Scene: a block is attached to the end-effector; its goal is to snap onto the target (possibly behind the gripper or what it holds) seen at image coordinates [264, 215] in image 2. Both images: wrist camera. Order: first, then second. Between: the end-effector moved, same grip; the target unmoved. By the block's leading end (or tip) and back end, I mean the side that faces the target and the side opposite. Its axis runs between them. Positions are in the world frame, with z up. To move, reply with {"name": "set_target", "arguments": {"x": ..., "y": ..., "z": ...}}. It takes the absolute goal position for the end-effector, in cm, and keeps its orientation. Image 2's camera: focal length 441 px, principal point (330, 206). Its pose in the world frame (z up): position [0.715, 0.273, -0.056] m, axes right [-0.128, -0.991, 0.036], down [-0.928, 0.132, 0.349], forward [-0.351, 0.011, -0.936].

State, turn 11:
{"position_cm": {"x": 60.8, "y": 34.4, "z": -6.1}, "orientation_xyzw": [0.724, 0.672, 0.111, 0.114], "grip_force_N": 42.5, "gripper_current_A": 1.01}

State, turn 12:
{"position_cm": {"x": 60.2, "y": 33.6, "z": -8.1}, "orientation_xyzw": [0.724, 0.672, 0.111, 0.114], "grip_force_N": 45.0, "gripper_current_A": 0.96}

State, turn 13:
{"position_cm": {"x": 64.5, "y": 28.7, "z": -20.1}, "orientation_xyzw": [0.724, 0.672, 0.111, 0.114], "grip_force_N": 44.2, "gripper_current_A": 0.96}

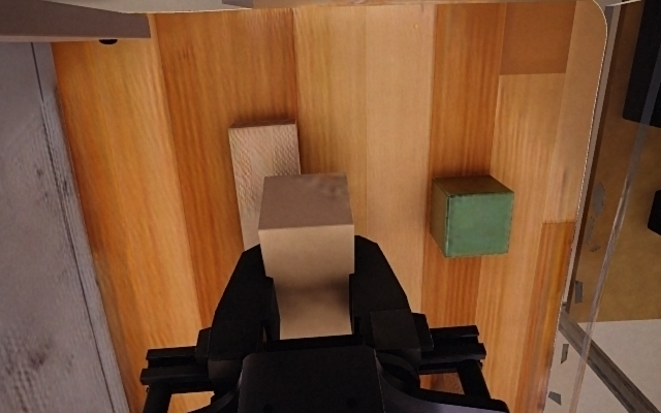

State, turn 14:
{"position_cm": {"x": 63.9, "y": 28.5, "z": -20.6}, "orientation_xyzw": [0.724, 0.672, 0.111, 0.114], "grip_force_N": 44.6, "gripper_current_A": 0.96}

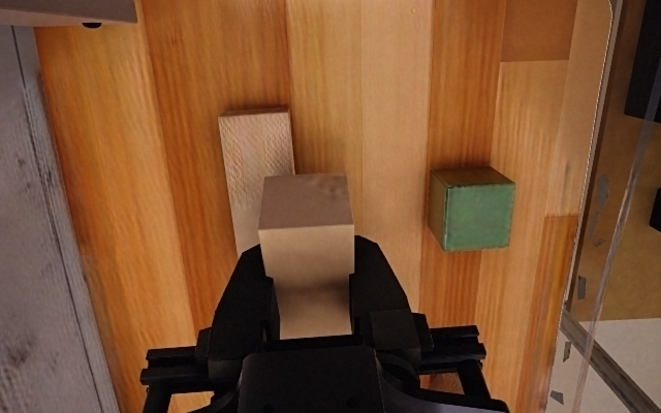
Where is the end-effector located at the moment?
{"x": 63.9, "y": 28.5, "z": -20.6}
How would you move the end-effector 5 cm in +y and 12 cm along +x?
{"name": "set_target", "arguments": {"x": 75.9, "y": 33.5, "z": -20.6}}
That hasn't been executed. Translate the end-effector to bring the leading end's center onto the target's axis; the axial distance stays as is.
{"name": "set_target", "arguments": {"x": 64.1, "y": 30.6, "z": -20.6}}
